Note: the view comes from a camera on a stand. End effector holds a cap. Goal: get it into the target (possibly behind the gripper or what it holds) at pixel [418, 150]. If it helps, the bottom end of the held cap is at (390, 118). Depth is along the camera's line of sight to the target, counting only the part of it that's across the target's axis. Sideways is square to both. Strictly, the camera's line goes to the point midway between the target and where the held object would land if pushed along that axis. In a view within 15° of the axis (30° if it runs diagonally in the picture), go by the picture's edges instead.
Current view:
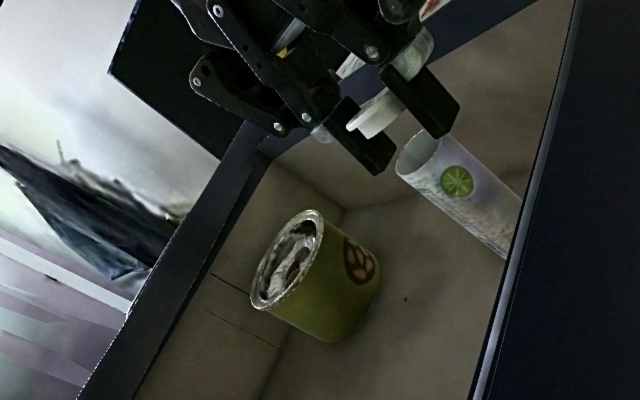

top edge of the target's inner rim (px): (439, 127)
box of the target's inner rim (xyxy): [397, 126, 441, 175]
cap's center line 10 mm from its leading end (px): (375, 101)
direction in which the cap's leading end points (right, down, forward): [0.67, 0.73, 0.15]
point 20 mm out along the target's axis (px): (388, 125)
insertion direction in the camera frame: [0.77, 0.54, 0.34]
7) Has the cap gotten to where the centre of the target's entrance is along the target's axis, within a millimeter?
no
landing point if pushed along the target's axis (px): (422, 146)
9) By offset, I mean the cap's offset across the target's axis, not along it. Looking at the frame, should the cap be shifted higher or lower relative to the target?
Lower
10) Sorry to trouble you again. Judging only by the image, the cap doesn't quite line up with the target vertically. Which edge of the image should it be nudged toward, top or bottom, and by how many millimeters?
Bottom, 2.8 mm
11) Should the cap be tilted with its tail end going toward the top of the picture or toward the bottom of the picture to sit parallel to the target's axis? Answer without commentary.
down
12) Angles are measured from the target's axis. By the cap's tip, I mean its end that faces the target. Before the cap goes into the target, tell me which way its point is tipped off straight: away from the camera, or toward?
Toward
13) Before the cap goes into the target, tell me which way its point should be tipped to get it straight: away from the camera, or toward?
Away
